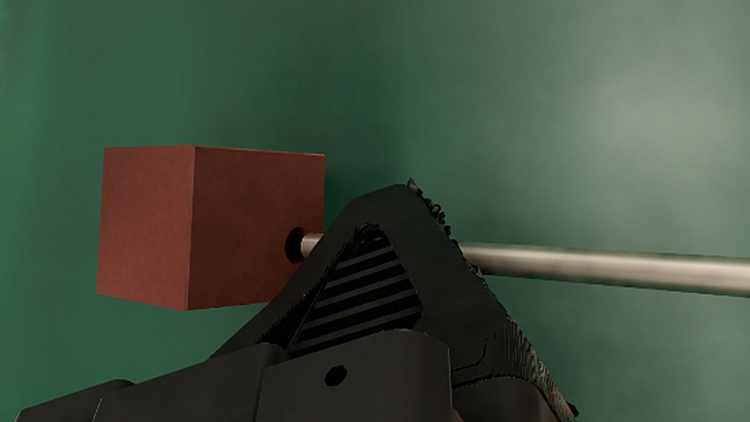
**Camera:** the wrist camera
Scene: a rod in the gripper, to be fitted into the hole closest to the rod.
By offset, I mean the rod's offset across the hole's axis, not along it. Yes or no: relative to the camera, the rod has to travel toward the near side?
No

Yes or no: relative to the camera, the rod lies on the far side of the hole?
No

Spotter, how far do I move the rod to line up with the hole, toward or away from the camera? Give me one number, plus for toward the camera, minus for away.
-1.7 mm
